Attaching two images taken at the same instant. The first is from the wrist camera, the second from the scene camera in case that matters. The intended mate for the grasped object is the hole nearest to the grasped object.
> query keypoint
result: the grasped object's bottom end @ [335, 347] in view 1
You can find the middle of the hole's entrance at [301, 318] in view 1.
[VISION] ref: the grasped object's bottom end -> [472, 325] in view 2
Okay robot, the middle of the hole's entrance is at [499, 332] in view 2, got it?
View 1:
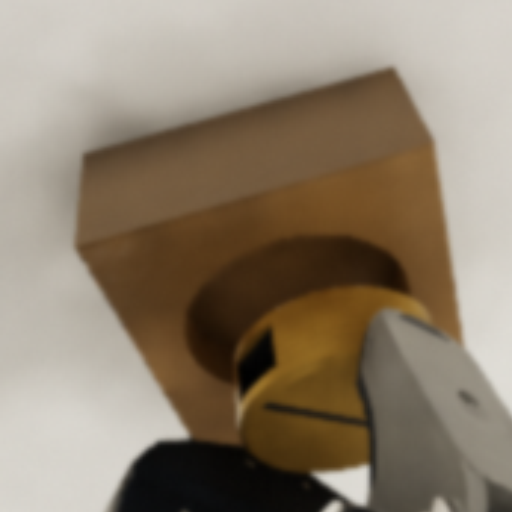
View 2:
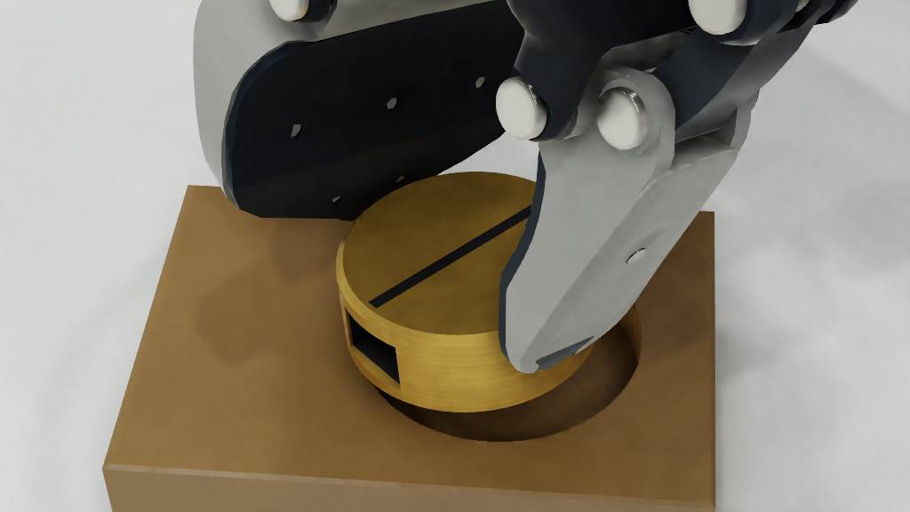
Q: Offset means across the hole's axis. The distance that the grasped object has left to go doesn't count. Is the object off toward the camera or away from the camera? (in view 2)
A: toward the camera
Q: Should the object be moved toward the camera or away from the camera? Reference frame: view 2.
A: away from the camera
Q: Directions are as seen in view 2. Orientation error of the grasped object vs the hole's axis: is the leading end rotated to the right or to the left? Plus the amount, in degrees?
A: Right, 3°
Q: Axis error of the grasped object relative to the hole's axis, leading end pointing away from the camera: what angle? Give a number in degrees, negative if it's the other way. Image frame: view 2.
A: -3
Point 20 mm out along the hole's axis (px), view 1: [320, 402]
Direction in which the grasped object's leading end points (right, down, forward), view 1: [-0.21, -0.63, 0.75]
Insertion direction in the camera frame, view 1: [-0.25, -0.58, 0.78]
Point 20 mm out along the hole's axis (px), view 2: [499, 243]
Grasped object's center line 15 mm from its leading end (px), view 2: [466, 254]
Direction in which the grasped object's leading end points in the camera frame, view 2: [0.07, 0.75, 0.66]
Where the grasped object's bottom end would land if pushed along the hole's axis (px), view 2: [473, 353]
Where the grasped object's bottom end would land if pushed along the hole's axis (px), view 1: [328, 322]
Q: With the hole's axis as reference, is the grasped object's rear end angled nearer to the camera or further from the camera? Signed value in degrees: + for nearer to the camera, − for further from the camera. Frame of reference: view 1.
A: -3
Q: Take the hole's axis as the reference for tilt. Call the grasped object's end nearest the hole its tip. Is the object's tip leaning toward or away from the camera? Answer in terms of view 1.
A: It's leaning toward the camera.
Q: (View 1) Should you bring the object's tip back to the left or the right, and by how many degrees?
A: The left, 3°
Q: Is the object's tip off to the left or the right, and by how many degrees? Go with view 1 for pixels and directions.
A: The right, 3°
